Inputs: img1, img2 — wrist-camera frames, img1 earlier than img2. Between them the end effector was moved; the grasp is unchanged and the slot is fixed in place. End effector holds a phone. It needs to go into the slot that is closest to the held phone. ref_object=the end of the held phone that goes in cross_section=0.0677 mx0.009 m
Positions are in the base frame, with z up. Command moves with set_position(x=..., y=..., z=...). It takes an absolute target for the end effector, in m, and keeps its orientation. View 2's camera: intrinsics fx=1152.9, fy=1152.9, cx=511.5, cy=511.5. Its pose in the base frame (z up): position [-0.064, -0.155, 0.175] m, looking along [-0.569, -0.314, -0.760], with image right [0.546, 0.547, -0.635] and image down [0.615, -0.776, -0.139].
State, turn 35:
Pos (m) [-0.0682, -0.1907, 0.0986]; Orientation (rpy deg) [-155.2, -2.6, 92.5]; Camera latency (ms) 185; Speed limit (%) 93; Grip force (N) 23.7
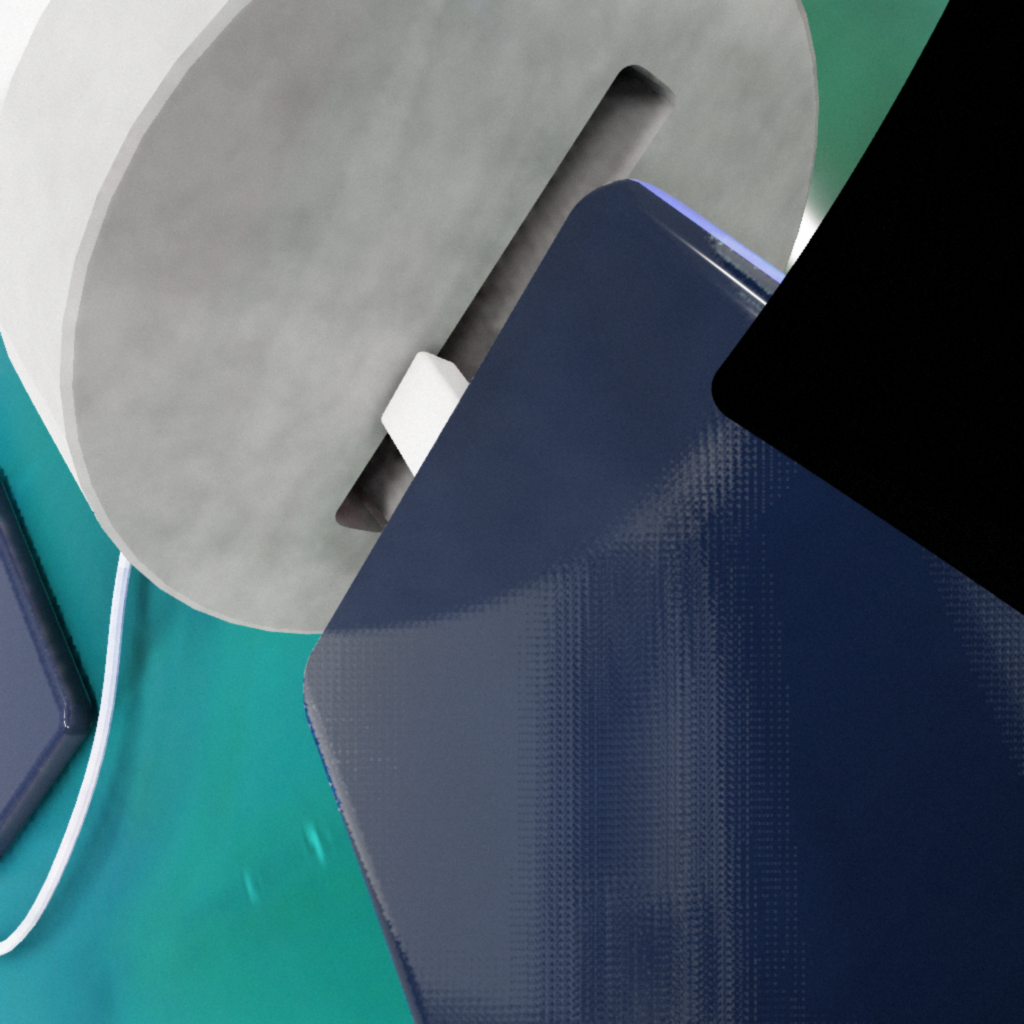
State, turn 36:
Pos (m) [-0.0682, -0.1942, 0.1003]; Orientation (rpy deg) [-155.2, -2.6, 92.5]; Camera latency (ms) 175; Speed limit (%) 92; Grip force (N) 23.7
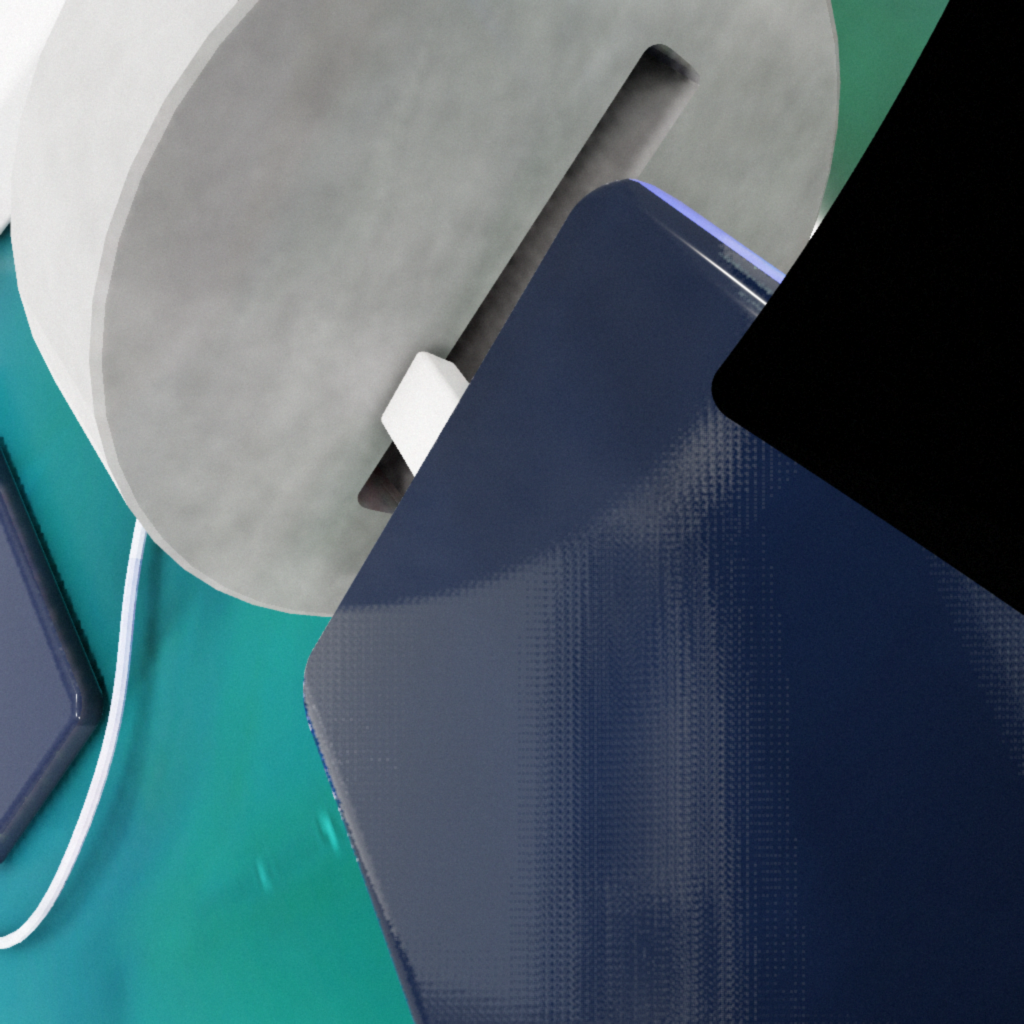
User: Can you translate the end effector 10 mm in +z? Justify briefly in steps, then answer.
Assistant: Now at [-0.0682, -0.1942, 0.1003]
Move by [0.0000, 0.0000, 0.0100]
x: -0.0682 + 0.0000 = -0.0682
y: -0.1942 + 0.0000 = -0.1942
z: 0.1003 + 0.0100 = 0.1103
Answer: set_position(x=-0.0682, y=-0.1942, z=0.1103)

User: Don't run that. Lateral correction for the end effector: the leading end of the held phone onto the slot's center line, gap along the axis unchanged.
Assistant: set_position(x=-0.0682, y=-0.1786, z=0.0917)
